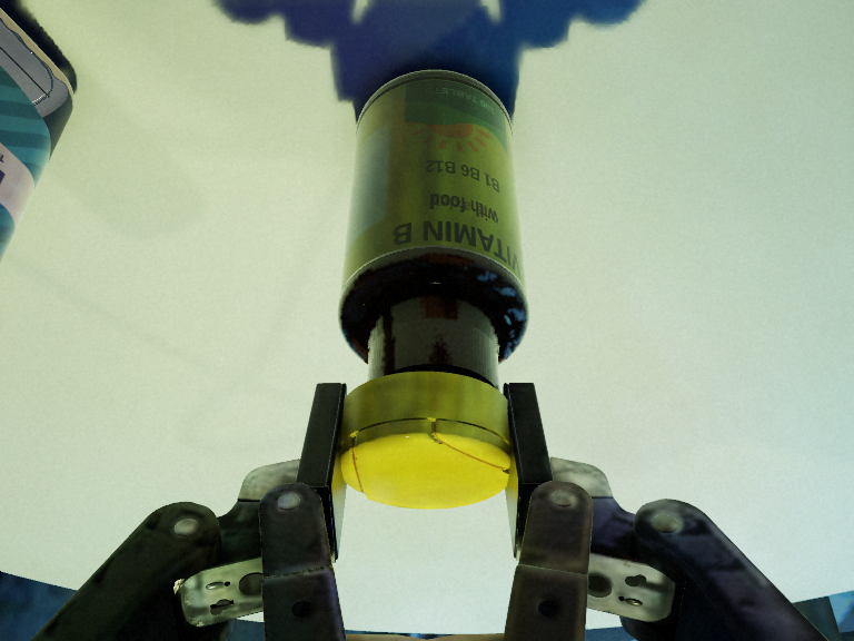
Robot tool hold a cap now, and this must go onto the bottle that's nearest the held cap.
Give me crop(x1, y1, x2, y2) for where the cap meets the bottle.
crop(290, 310, 560, 580)
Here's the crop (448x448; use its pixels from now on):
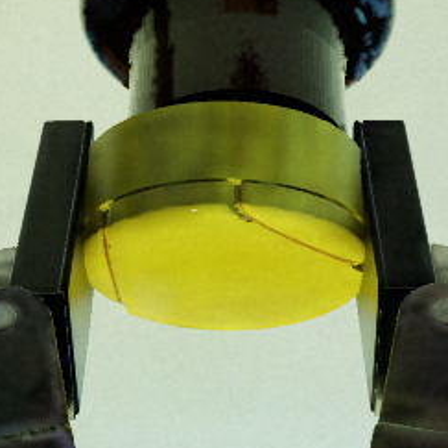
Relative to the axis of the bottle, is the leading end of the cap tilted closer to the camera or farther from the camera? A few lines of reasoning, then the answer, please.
If it were straight, the cap would be seen about 57° from end-on
It's seen about 63° from end-on
Its rear end leans 63 - 57 = 6° farther from the camera, so its leading end points closer to the camera
Answer: closer
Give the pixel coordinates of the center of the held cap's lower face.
(225,169)
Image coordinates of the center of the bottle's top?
(236,155)
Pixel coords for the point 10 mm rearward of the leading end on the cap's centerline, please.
(224,235)
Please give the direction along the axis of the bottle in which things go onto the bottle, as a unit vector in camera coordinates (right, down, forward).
[0.01, -0.77, 0.64]
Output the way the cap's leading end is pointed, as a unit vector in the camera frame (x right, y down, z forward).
[0.01, -0.84, 0.55]
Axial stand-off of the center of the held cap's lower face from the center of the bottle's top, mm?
3.2 mm
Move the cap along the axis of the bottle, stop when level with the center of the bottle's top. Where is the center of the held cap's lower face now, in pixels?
(225,151)
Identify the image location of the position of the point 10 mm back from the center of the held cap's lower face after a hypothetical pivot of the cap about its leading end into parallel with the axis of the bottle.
(224,231)
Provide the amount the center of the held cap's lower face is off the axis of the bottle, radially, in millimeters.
2.0
